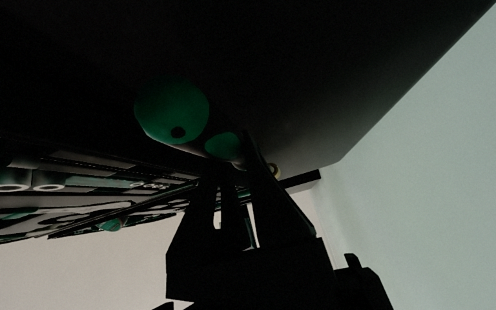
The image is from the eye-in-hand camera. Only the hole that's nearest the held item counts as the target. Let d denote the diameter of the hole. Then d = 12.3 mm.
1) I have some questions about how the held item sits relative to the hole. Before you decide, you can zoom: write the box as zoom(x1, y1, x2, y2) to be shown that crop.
zoom(220, 130, 320, 230)
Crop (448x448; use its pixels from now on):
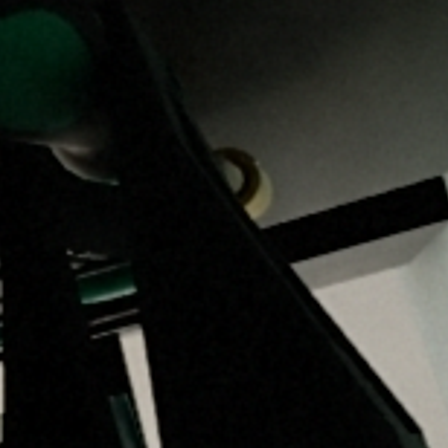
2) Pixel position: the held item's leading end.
(227, 180)
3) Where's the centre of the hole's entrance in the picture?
(227, 179)
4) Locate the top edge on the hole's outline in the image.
(226, 160)
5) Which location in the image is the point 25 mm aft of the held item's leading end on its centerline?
(209, 169)
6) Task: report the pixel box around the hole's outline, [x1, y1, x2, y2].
[208, 160, 246, 198]
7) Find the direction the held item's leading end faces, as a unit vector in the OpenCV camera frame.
[0.32, 0.20, 0.93]
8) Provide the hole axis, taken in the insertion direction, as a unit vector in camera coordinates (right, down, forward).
[0.28, 0.21, 0.94]
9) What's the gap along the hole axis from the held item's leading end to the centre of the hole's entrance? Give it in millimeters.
Hard to tell when looking along the axis: about 0 to 19 mm. A look from the side would settle it.
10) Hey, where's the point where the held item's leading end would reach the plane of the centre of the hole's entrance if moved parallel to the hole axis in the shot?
(230, 183)
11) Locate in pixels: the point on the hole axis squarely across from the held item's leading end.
(223, 176)
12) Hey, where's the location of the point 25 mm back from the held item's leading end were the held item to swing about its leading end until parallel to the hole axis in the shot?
(212, 167)
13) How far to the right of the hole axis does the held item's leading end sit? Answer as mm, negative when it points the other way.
1.1
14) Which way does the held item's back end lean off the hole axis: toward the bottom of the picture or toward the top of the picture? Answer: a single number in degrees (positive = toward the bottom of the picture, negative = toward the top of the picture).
0.9
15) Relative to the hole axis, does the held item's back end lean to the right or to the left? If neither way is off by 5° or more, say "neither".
neither
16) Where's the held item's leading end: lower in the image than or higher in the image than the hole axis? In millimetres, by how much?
Lower, 1.2 mm
